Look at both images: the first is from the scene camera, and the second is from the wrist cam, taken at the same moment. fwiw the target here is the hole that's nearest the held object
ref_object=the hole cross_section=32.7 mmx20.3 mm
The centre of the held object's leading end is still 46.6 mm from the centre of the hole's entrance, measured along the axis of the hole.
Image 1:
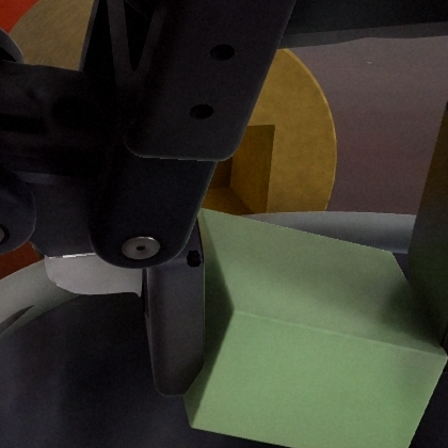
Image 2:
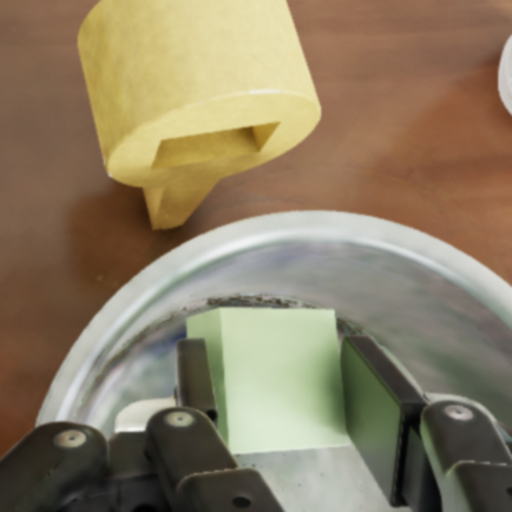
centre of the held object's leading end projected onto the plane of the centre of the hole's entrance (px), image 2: x=212, y=143
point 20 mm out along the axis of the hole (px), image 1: x=222, y=226
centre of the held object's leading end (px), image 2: x=259, y=314
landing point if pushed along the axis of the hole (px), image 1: x=181, y=168
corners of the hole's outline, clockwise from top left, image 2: x=161, y=139, x=281, y=121, x=259, y=152, x=150, y=170
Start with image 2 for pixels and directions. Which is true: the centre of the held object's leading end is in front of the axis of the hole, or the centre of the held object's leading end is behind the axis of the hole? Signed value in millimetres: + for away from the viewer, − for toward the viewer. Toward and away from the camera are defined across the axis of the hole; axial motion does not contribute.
-3
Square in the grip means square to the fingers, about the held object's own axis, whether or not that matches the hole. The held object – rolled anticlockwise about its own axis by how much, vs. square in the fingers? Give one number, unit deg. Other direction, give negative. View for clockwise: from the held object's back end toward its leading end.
-20
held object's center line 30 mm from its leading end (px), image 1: x=316, y=386
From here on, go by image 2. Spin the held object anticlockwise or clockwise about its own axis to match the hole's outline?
anticlockwise
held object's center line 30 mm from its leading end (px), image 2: x=269, y=441
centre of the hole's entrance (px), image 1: x=185, y=181
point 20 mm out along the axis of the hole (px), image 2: x=232, y=215
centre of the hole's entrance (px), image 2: x=213, y=146
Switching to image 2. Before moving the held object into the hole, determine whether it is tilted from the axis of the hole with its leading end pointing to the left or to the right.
right
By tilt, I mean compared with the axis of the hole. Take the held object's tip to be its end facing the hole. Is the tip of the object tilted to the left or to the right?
The tip is tilted to the right.
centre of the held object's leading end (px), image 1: x=276, y=283
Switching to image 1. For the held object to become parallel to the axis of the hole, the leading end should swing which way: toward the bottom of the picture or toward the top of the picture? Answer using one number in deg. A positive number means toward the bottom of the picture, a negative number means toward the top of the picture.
1
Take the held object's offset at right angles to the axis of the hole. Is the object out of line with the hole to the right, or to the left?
left
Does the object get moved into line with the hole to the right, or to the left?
right
